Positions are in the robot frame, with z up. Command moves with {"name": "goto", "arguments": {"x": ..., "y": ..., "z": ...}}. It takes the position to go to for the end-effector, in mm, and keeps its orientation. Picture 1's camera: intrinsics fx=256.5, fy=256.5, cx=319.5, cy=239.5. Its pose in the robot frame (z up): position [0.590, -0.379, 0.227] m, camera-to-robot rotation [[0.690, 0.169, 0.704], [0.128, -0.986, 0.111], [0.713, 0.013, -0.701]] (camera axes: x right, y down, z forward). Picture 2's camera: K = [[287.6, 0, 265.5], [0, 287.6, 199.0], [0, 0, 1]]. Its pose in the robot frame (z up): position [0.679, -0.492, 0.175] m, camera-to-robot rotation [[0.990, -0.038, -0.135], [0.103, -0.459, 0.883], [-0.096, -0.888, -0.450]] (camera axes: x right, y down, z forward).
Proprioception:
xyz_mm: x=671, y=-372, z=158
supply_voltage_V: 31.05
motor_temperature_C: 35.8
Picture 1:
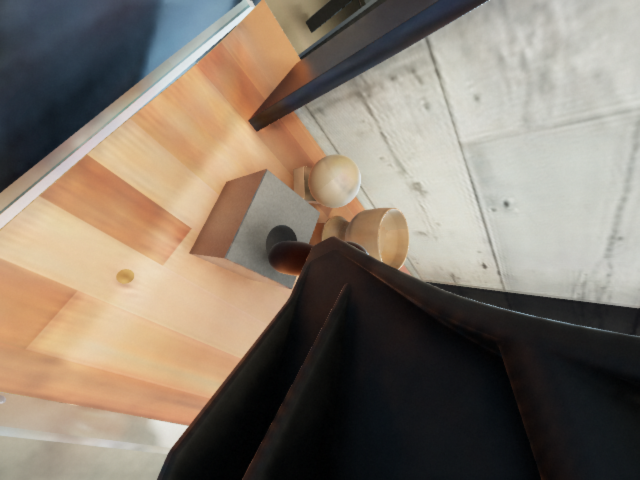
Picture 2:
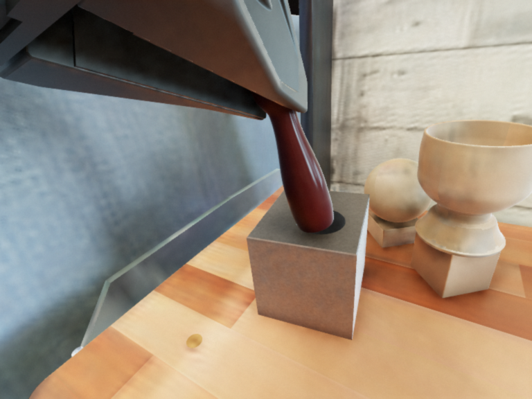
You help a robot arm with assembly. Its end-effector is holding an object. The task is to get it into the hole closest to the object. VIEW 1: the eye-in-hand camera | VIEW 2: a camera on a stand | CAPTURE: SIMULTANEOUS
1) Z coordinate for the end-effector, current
158 mm
